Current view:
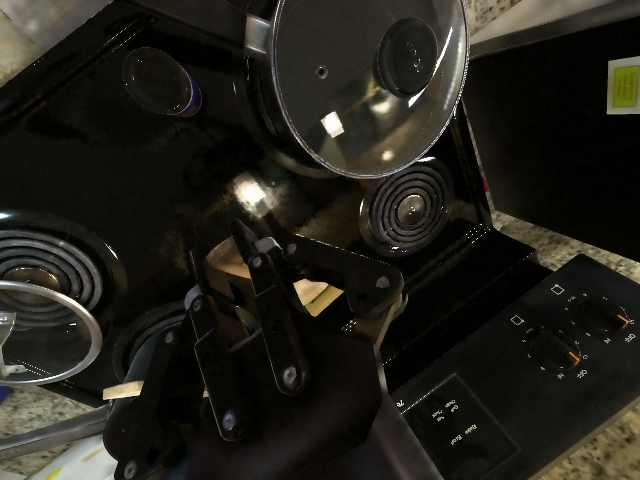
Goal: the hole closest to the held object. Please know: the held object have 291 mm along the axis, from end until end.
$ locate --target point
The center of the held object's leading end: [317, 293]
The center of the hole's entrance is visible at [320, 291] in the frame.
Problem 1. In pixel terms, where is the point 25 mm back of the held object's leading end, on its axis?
[314, 292]
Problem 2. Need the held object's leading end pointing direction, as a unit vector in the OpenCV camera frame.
[0.20, 0.29, 0.94]
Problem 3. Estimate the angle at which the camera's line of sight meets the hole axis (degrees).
23.6 degrees
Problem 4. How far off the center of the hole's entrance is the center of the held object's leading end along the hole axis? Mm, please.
Can't tell exactly at this size: probably 0 to 39 mm. A closer look would help.
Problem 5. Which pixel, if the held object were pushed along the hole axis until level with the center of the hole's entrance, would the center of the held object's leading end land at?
[319, 294]
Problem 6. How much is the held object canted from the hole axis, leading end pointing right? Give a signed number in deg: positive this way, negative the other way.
-7.2
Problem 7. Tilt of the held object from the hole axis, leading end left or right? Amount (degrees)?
Left, 7.2 degrees
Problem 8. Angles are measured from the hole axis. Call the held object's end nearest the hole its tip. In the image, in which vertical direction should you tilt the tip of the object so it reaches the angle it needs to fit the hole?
Down
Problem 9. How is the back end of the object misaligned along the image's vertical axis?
Tilted down
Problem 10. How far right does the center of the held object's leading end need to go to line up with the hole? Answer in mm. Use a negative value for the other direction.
3
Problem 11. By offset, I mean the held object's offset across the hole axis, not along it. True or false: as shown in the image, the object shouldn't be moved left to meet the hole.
True
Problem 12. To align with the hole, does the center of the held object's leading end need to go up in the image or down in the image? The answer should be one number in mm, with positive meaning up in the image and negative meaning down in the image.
5
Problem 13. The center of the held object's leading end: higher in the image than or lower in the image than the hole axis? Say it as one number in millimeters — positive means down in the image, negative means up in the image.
5
